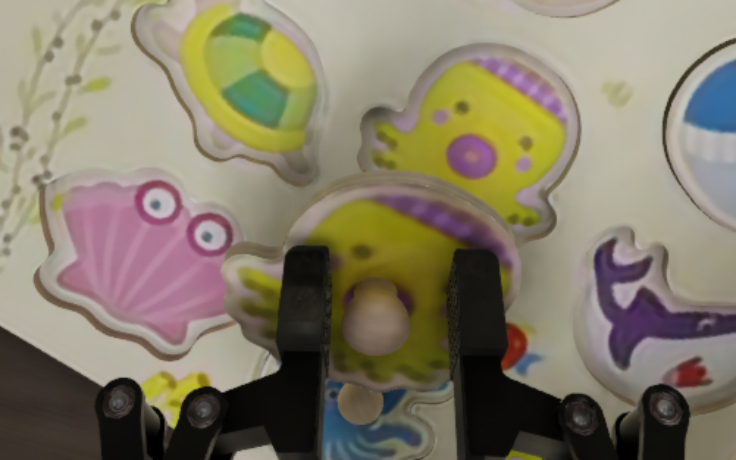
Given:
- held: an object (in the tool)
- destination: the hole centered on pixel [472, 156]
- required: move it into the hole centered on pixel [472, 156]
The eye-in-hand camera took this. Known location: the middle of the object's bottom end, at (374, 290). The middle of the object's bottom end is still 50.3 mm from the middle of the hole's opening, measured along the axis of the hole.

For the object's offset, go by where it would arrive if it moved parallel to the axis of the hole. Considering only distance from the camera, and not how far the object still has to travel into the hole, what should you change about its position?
Move it closer to the camera
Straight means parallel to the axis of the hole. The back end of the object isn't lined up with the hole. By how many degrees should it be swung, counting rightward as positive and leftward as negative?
+2.8°
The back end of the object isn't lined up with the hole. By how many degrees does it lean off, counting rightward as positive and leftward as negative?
-2.8°
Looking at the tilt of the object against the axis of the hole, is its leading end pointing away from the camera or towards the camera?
towards
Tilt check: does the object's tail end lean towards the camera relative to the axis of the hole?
no
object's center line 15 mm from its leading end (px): (374, 351)
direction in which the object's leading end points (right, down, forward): [0.01, -0.52, 0.85]
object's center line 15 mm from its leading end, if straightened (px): (373, 330)
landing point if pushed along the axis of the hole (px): (376, 201)
